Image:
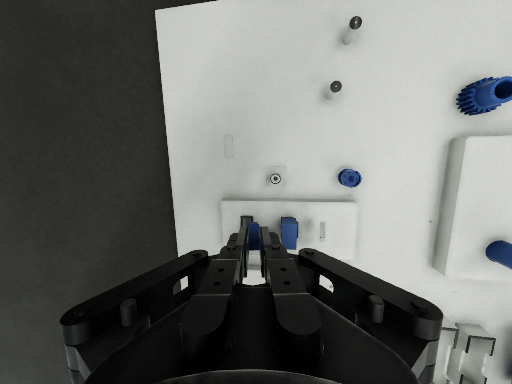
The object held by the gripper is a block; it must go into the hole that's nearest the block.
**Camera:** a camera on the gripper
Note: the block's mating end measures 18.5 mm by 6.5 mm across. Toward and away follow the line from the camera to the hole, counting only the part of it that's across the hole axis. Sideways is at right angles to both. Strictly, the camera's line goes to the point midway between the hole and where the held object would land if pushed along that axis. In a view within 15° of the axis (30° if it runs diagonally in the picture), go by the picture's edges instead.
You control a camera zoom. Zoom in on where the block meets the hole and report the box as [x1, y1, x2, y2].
[200, 190, 300, 290]
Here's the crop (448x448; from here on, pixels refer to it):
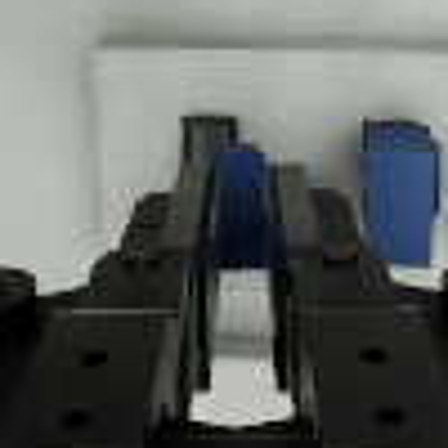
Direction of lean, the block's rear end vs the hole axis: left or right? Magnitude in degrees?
7° right
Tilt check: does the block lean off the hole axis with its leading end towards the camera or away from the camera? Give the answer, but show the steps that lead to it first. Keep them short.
If it were straight, the block would be seen about 24° from end-on
It's seen about 20° from end-on
Its rear end leans 24 - 20 = 4° towards the camera, so its leading end points away from the camera
So: away
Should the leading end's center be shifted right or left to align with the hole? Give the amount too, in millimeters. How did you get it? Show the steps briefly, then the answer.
Leading end at [242, 188], hole at [211, 172]
Gap along the axis ≈ 1.3 mm
Pushed straight in, it lands at [244, 186]
Its miss has a component of 35.8 px right
Scale that way ≈ 5.02 px/mm
Offset = 35.8 / 5.02 = 7.1 mm
So: 7.1 mm left
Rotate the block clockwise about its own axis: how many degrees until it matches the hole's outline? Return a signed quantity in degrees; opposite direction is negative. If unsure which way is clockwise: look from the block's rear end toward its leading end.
-1
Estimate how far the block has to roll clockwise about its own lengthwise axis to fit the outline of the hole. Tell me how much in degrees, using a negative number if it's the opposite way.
-1
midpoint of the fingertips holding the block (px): [242, 231]
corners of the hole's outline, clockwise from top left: [191, 124], [228, 125], [230, 219], [194, 217]
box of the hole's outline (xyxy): [191, 124, 230, 219]
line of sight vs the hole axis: 24°
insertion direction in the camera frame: [0.15, -0.17, 0.97]
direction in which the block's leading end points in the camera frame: [0.01, -0.15, 0.99]
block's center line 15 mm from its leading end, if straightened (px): [229, 219]
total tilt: 8°
